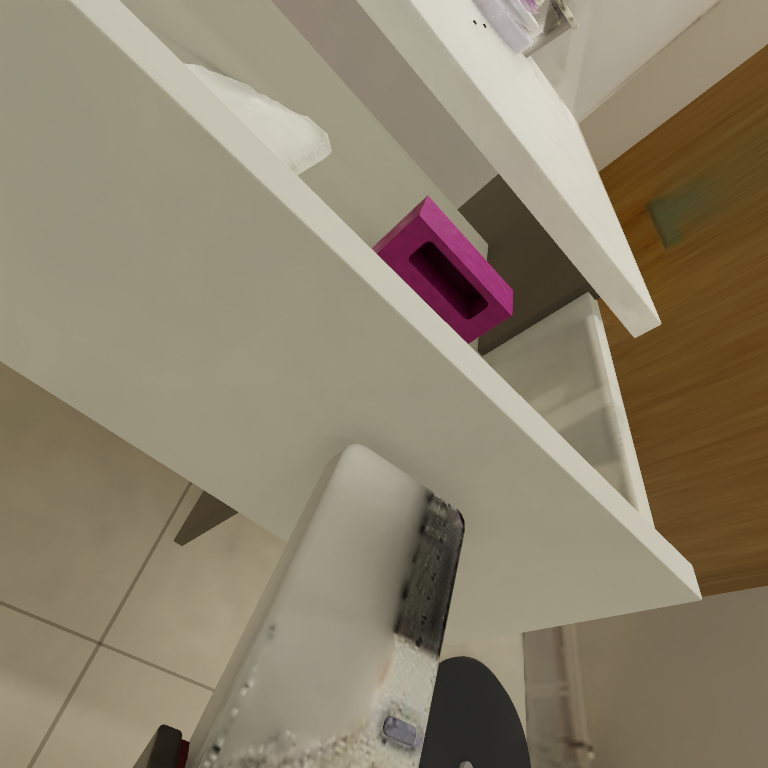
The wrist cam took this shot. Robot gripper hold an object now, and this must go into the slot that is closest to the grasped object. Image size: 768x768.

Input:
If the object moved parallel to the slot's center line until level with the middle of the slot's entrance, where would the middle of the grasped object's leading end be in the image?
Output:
[450, 281]
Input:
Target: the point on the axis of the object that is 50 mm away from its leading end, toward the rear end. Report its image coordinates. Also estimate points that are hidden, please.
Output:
[354, 620]
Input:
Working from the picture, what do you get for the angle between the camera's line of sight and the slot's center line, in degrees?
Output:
28.1°
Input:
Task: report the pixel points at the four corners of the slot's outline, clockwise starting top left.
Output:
[406, 258], [429, 238], [490, 305], [467, 321]
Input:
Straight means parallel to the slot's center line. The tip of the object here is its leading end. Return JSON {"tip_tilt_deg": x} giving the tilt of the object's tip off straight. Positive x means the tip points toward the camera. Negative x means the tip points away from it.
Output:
{"tip_tilt_deg": 5.3}
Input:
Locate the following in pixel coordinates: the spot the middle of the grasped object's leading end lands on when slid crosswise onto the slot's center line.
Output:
[399, 482]
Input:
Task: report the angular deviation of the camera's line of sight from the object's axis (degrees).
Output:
57.7°
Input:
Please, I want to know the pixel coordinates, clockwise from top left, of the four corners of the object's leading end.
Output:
[337, 455], [358, 438], [464, 508], [438, 520]
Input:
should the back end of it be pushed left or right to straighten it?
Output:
right
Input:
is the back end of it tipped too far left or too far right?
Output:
left
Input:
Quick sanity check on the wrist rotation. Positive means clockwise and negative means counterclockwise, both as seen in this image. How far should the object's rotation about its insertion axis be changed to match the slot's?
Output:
8.8°
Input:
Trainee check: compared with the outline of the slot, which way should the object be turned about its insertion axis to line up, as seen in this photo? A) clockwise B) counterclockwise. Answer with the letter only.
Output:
A
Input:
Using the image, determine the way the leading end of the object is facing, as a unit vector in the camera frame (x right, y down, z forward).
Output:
[0.29, -0.68, 0.67]
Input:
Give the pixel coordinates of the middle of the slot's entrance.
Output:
[449, 282]
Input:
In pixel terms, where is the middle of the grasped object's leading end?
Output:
[400, 482]
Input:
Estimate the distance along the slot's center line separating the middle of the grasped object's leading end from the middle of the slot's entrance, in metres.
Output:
0.1558 m
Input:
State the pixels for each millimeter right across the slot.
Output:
1.6
